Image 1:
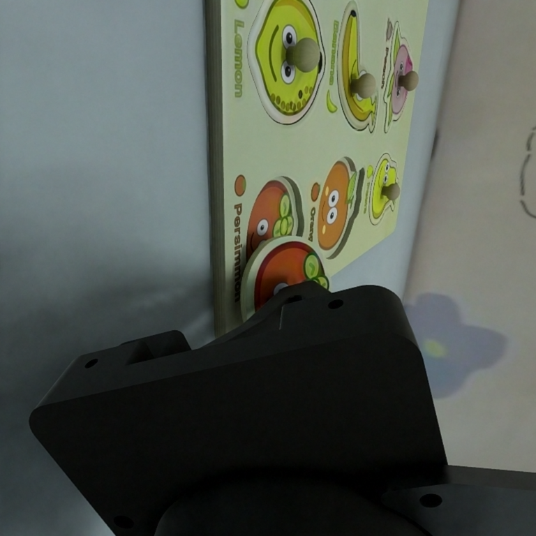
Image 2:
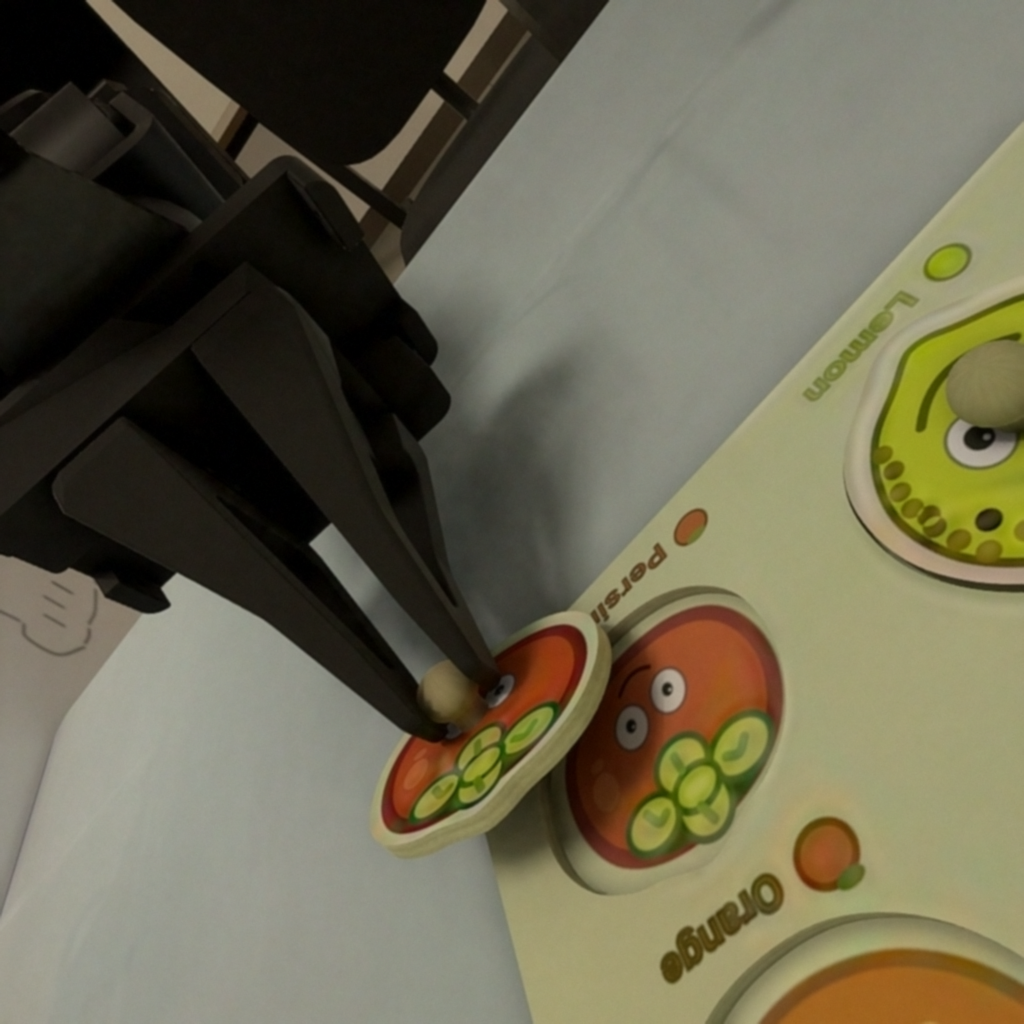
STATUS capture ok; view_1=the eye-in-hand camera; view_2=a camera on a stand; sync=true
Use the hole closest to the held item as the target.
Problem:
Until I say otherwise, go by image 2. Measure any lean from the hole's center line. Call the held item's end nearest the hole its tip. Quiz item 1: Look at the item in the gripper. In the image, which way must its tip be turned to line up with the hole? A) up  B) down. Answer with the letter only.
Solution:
A
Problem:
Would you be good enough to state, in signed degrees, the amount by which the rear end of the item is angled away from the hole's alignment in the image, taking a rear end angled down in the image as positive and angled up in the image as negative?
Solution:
-20°
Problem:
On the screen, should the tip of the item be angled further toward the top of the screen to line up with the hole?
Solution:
Yes
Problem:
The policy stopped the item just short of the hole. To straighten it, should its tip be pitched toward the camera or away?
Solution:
Its tip should be pitched away from the camera.
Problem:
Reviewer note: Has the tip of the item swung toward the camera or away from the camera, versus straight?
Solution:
The tip has swung 10° toward the camera.
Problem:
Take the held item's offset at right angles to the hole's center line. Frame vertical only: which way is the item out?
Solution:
Toward the bottom
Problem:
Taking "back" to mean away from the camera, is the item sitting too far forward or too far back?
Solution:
too far back
